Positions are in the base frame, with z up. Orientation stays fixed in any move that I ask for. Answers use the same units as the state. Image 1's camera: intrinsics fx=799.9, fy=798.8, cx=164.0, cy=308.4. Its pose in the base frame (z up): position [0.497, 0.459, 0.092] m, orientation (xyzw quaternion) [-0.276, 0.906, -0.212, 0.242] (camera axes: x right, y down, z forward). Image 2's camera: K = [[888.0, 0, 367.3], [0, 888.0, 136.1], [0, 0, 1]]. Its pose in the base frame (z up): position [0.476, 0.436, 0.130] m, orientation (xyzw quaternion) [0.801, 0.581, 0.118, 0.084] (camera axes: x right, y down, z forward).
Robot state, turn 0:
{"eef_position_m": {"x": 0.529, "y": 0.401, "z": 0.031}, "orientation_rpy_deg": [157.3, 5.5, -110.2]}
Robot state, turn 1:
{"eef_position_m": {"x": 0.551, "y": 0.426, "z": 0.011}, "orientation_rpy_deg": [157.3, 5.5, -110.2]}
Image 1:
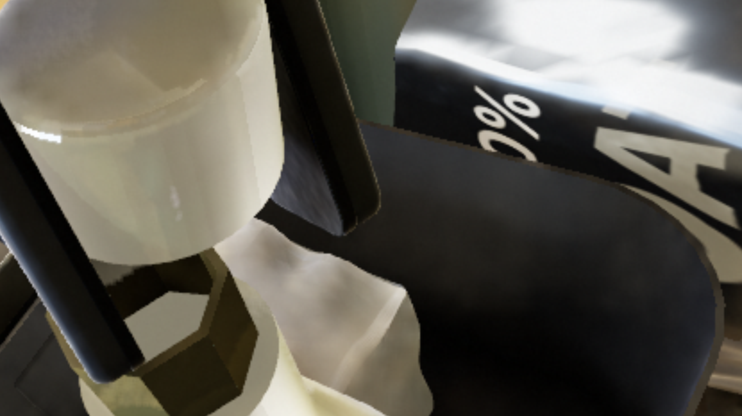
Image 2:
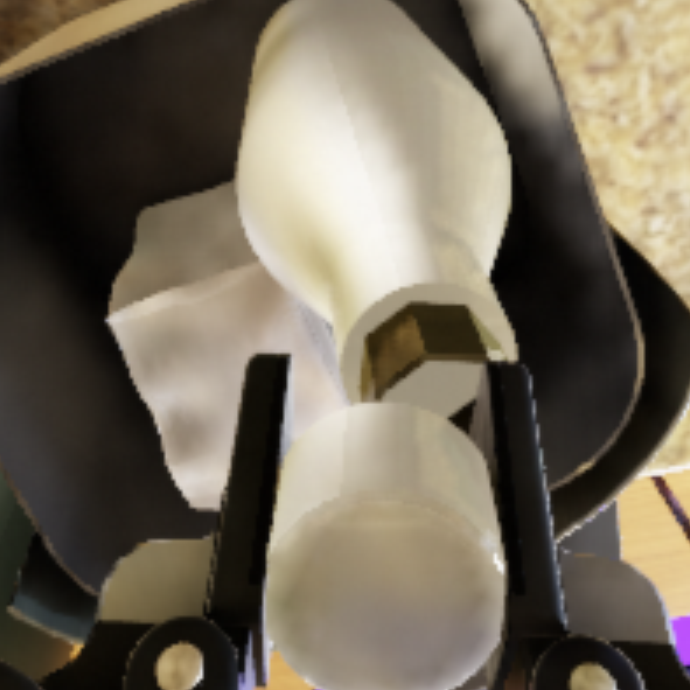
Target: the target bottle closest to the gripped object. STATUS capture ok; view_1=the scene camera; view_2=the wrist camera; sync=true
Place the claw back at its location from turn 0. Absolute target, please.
{"x": 0.529, "y": 0.401, "z": 0.031}
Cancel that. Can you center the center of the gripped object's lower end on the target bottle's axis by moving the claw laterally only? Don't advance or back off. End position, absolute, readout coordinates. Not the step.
{"x": 0.551, "y": 0.438, "z": 0.011}
